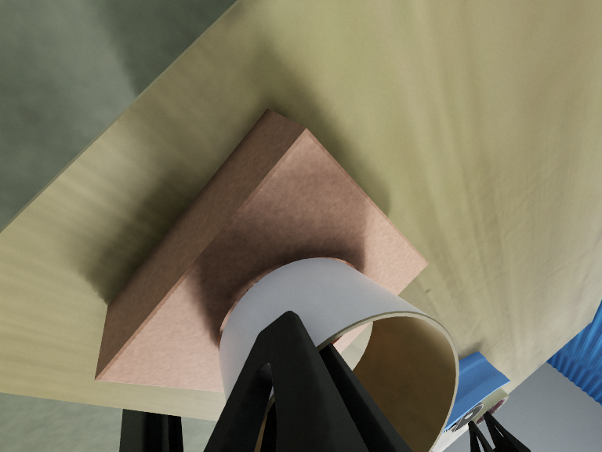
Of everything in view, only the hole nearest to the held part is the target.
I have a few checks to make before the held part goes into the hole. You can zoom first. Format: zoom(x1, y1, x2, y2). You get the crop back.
zoom(160, 182, 430, 452)
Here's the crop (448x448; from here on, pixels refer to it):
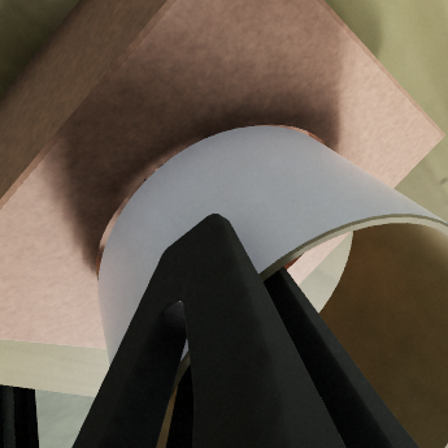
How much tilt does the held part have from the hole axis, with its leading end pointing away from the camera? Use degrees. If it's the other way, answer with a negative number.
16.6
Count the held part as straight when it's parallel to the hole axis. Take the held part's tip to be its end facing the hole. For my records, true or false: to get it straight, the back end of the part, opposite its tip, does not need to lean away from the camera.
False
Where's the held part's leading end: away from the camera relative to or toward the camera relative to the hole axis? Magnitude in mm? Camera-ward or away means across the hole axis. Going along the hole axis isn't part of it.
3.9 mm toward
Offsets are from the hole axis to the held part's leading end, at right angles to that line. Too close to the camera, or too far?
Too close.
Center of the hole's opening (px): [229, 232]
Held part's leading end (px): [242, 259]
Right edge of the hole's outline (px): [337, 167]
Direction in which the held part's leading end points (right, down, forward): [-0.39, -0.22, 0.89]
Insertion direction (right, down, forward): [-0.41, -0.49, 0.77]
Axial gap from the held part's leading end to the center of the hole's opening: 12.7 mm
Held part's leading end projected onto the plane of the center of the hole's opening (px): [225, 226]
